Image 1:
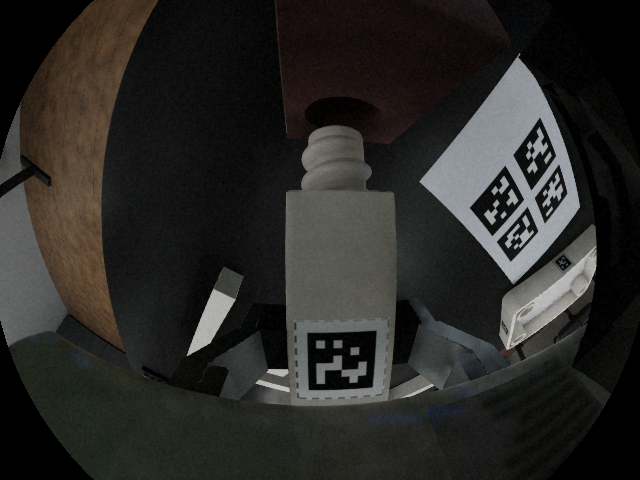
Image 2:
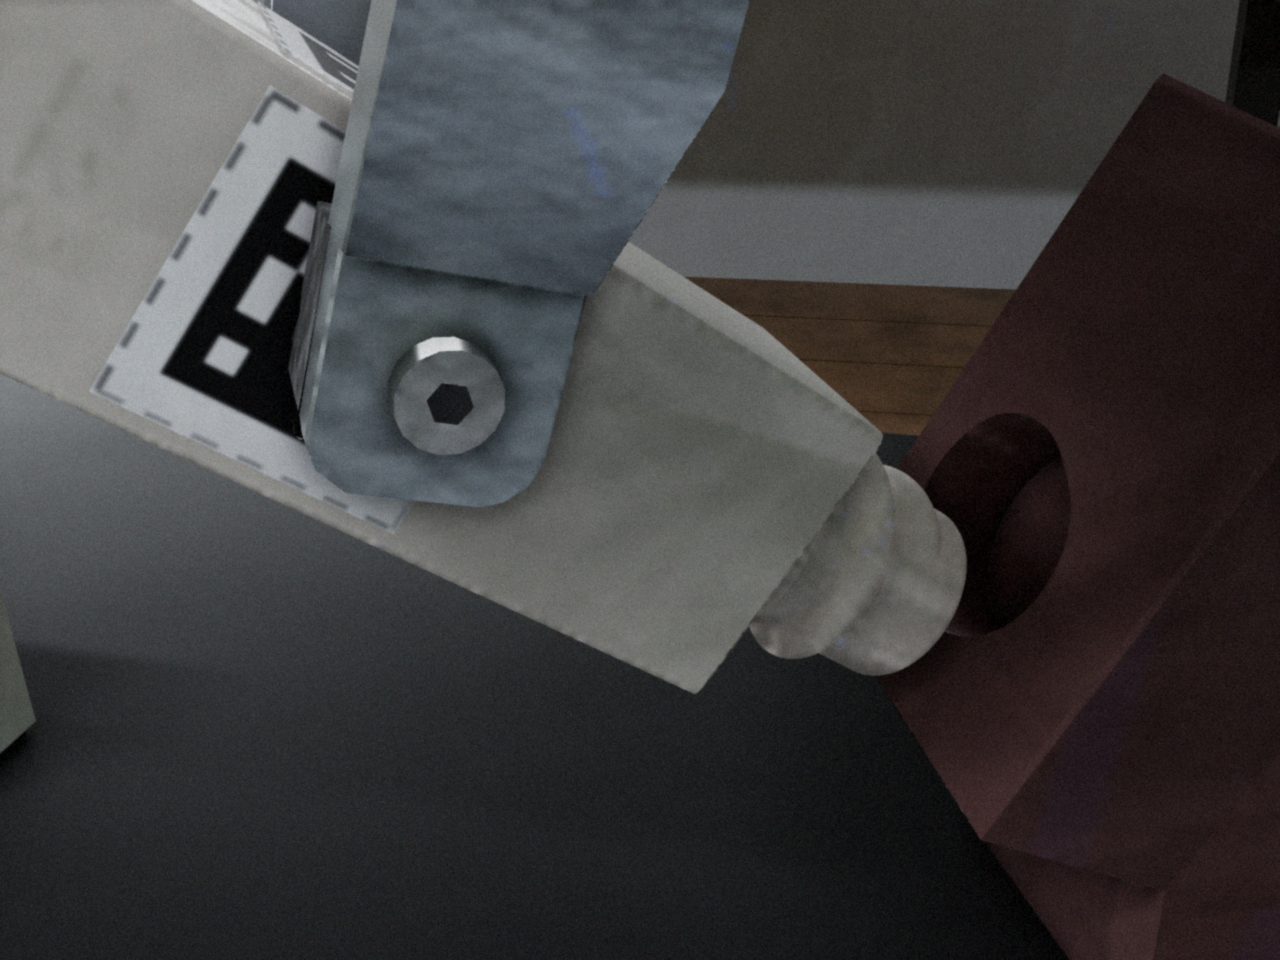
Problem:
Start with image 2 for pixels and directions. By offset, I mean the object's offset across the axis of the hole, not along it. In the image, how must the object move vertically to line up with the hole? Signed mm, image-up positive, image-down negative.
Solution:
+11.0 mm

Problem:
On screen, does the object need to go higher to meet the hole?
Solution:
Yes

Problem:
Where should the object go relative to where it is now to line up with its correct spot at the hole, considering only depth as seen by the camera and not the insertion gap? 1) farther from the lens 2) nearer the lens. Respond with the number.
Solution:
2

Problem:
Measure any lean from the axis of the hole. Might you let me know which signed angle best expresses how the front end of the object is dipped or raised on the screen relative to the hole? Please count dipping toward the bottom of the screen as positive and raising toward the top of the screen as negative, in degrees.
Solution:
+7°

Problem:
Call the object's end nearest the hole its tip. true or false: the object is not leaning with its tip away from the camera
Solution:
false

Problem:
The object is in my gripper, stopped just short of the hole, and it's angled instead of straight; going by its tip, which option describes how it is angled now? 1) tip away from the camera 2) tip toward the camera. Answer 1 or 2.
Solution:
1
